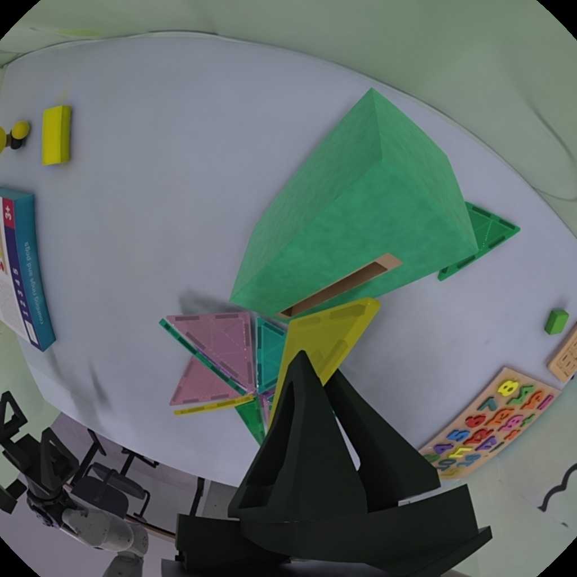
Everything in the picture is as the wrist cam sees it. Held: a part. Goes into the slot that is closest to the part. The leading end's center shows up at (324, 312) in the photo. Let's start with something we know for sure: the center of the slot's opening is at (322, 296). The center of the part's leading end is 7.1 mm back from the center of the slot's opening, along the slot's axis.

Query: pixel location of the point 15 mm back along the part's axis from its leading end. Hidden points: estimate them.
(318, 345)
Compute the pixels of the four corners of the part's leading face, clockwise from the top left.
(289, 320), (368, 295), (380, 299), (298, 322)
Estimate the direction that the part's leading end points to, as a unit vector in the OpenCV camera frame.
[0.20, -0.93, 0.31]
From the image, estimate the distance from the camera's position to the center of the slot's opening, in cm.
12.0 cm
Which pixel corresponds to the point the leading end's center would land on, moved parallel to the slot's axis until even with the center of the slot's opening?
(326, 298)
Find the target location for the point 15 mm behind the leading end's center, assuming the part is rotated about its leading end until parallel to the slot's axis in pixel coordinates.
(319, 344)
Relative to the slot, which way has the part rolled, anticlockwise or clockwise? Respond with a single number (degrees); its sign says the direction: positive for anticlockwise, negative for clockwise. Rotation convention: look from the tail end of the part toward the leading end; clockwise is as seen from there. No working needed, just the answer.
5
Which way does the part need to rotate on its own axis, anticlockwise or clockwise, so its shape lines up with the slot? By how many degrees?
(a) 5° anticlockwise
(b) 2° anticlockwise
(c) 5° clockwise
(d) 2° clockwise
c
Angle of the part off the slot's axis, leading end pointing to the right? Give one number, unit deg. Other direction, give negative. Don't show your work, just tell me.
1
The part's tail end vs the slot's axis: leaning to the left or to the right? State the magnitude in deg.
1° left
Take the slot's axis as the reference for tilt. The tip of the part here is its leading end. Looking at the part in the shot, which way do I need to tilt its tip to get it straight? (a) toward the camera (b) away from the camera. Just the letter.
b
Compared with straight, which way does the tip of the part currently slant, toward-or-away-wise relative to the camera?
Toward the camera
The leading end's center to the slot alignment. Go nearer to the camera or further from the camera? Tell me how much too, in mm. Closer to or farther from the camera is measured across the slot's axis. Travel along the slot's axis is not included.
2.2 mm nearer
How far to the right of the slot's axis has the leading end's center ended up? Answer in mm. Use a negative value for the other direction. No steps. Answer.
1.8
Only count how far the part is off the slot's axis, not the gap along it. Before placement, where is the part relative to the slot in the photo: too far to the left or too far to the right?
It's too far to the right.
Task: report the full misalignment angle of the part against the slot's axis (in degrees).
9
